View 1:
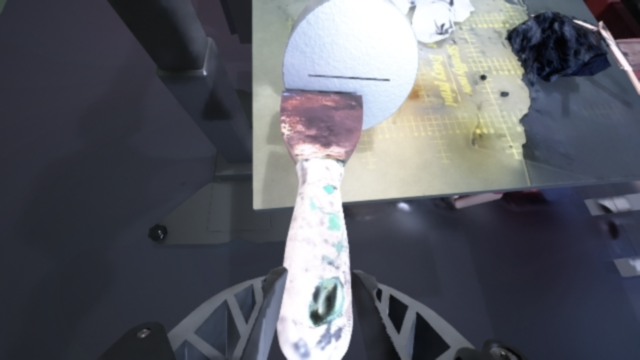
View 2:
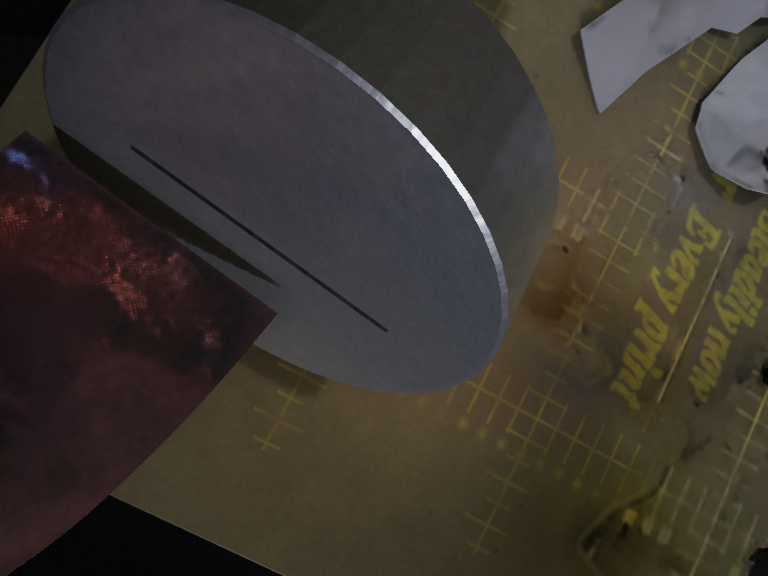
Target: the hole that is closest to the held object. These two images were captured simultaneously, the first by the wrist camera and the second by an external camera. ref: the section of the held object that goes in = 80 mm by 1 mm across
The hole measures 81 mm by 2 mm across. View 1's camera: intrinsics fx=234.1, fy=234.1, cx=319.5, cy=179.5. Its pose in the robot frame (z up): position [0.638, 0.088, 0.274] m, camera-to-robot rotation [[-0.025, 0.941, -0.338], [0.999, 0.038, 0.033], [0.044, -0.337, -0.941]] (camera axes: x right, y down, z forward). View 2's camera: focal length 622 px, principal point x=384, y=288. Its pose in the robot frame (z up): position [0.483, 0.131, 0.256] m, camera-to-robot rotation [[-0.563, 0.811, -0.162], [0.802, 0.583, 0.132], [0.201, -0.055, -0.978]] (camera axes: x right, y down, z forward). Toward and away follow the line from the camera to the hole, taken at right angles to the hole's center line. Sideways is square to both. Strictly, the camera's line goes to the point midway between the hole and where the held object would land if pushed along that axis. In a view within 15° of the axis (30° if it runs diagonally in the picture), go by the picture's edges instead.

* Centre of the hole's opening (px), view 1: x=349, y=77
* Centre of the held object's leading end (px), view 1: x=322, y=93
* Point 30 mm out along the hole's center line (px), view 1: x=352, y=92
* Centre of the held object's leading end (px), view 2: x=155, y=224
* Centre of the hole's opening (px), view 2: x=263, y=241
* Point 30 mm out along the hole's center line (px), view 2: x=193, y=329
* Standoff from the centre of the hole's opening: 7.3 mm
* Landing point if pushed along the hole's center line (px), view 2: x=172, y=206
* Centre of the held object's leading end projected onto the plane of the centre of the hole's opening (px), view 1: x=322, y=89
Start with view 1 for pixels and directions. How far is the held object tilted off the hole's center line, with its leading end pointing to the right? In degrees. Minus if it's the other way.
0.9
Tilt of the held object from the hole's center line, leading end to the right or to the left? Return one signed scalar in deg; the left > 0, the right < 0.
-0.9
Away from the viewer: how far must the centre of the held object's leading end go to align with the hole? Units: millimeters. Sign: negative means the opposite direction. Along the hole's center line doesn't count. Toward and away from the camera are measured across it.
-8.5
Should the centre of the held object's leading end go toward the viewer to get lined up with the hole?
Yes
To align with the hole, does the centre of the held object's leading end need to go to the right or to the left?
Right
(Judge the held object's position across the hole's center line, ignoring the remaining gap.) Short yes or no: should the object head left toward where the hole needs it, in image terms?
No
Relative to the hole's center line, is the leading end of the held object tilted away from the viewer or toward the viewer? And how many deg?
Toward, 0.4°
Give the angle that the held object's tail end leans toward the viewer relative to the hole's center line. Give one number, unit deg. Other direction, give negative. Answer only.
-0.4
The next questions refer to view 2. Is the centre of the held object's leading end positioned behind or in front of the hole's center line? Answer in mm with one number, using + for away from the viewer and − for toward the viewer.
17.3
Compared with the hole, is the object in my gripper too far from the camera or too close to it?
It's too far from the camera.
